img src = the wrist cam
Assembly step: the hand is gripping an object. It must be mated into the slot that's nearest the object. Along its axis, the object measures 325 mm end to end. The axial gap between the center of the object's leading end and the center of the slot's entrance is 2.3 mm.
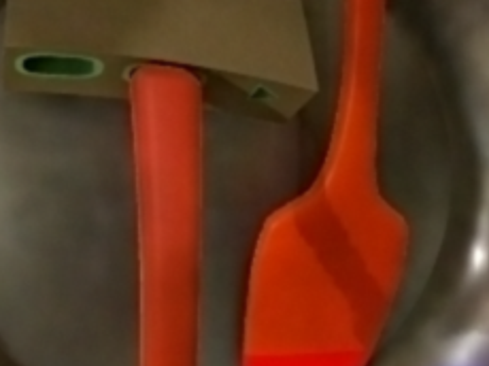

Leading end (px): (164, 69)
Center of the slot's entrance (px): (165, 77)
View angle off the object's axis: 62°
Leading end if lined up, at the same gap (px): (165, 83)
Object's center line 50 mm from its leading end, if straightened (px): (172, 227)
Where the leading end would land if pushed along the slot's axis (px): (164, 63)

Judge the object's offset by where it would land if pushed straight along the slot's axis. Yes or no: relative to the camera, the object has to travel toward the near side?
No

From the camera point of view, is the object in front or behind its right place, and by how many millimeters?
In front, 7.5 mm

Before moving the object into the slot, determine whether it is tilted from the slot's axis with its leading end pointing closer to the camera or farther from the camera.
Closer

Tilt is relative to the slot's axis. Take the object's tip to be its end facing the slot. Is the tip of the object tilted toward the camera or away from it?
toward

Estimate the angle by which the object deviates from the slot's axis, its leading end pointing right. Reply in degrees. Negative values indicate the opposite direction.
1
